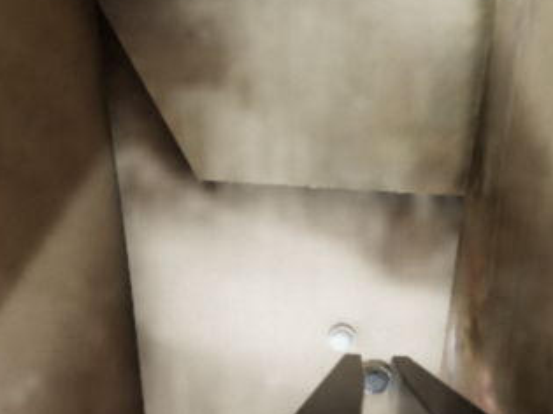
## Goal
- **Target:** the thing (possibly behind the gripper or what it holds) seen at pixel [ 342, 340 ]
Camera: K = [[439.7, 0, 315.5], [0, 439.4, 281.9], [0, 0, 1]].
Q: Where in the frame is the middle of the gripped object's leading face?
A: [374, 372]

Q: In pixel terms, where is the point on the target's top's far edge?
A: [343, 352]

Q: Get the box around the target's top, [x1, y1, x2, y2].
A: [328, 327, 355, 352]

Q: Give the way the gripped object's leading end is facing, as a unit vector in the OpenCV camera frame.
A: [0.04, -0.42, 0.91]

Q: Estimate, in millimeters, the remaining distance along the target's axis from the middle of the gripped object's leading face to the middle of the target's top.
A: 28.4 mm

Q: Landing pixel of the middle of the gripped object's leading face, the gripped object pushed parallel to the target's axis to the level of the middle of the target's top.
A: [363, 324]

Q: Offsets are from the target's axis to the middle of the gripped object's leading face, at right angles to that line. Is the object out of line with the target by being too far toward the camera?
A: Yes

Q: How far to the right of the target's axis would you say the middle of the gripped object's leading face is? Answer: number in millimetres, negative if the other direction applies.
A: 7.4

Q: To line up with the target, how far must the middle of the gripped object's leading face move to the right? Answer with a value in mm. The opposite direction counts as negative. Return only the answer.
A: -7.4

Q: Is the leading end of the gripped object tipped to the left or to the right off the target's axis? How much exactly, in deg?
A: Can't tell exactly from this view: probably between 14 degrees left and 18 degrees right. I'd look again from closer, or from another side.

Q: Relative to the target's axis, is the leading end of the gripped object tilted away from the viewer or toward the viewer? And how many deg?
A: Can't tell exactly from this view: probably between 13 degrees toward and 19 degrees away. A closer look or another angle would help.
